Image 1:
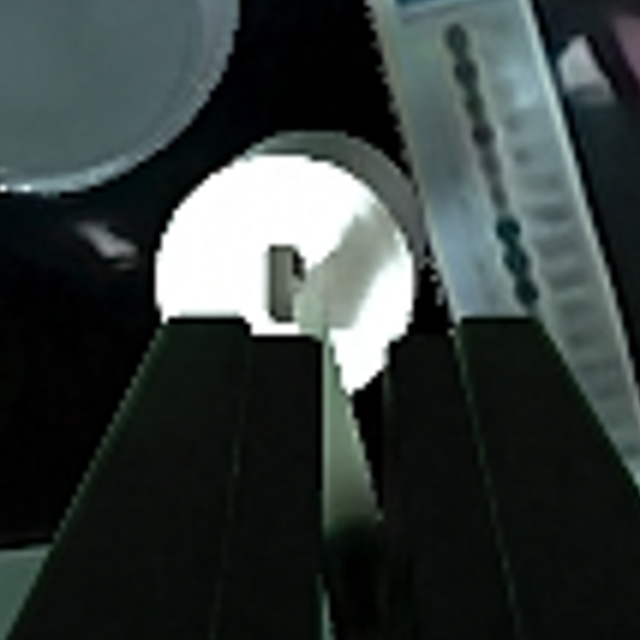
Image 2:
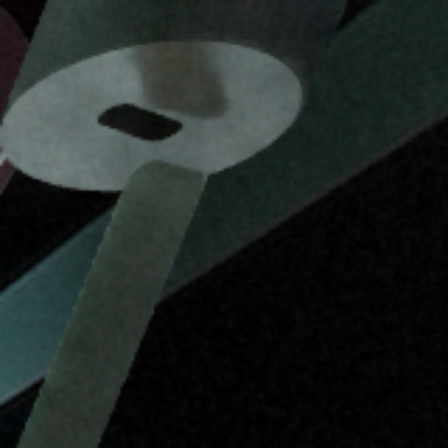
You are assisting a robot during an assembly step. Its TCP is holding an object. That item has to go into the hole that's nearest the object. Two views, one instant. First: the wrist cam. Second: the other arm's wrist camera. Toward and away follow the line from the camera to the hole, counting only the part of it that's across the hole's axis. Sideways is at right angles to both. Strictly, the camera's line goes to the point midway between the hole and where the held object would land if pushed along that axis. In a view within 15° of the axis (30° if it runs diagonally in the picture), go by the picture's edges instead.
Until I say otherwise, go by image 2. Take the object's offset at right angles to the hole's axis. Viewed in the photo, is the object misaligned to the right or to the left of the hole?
Right

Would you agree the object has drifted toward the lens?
Yes

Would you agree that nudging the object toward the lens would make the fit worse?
Yes

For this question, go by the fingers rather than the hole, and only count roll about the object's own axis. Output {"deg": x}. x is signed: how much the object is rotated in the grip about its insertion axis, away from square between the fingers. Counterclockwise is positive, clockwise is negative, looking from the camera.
{"deg": 10}

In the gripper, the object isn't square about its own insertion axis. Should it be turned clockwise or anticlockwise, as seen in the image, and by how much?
clockwise, 10°

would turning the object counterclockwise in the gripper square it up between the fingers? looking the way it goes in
no

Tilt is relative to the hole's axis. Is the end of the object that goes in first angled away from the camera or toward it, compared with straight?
away

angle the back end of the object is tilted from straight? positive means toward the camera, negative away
+9°

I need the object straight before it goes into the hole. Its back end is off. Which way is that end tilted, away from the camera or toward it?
Toward the camera.

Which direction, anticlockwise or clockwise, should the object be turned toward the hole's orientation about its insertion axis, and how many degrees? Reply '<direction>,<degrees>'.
clockwise,10

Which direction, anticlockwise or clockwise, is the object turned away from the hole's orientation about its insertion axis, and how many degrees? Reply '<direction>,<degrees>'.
anticlockwise,10
